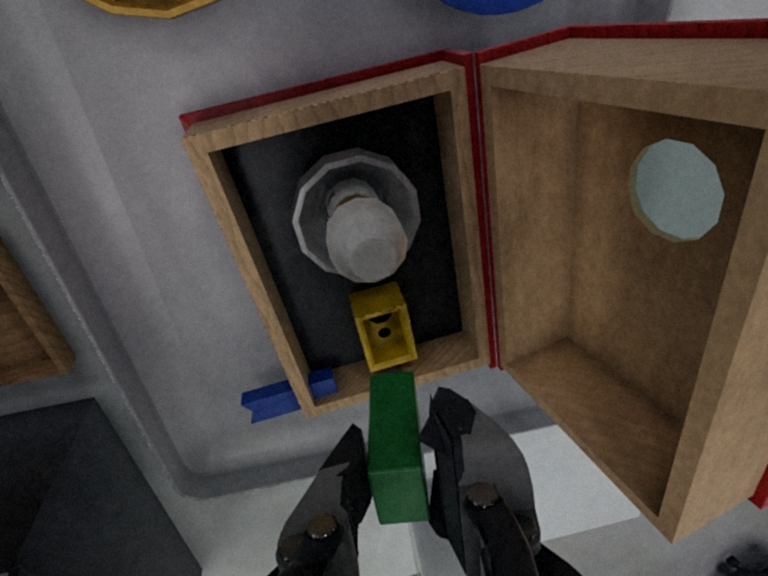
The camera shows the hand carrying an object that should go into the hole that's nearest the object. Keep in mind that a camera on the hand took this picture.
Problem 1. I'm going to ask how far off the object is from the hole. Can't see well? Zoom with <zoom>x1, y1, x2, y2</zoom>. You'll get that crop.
<zoom>200, 220, 520, 540</zoom>
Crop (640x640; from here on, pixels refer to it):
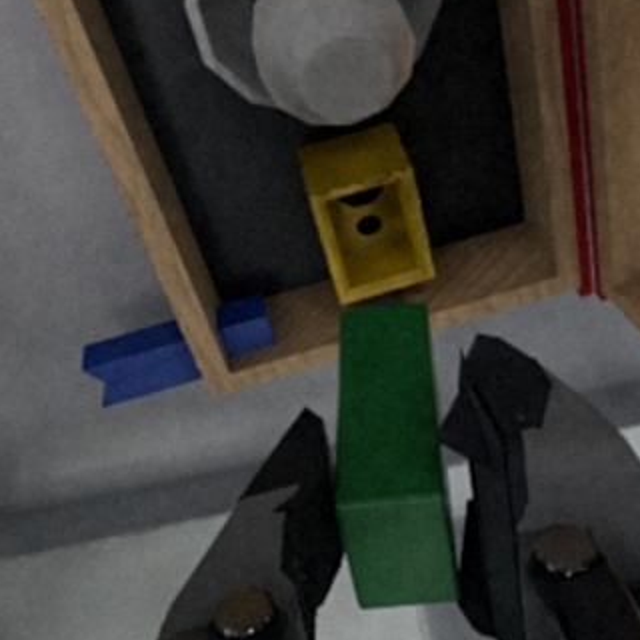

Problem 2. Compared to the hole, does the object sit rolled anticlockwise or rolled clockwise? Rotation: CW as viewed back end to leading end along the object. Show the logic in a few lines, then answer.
Across its leading end, its midline runs from (368, 333) to (411, 329)
Matched to the hole, that would run from (368, 334) to (411, 327)
So it's rolled about 4° clockwise
Answer: Clockwise

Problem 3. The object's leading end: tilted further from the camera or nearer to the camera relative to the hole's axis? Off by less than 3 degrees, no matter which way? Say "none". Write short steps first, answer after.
If it were straight, the object would be seen about 46° from end-on
It's seen about 42° from end-on
Its back end leans 46 - 42 = 4° nearer to the camera, so its leading end points further from the camera
Answer: Further

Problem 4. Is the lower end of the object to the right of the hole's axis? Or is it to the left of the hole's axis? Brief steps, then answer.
Leading end at (390, 331), hole at (375, 239)
Gap along the axis ≈ 34.4 mm
Pushed straight in, it lands at (361, 239)
Its miss has a component of 13.4 px to the left
Scale that way ≈ 3.83 px/mm
Offset = 13.4 / 3.83 = 3.5 mm
Answer: Left

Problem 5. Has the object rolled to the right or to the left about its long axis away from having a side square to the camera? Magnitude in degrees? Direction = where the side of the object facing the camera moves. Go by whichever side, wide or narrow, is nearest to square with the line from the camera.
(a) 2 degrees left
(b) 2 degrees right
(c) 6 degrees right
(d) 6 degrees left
d

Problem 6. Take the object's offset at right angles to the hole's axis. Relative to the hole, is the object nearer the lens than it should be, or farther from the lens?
Nearer

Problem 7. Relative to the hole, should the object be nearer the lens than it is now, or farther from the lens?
Farther
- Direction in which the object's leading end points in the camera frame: [-0.01, -0.49, 0.87]
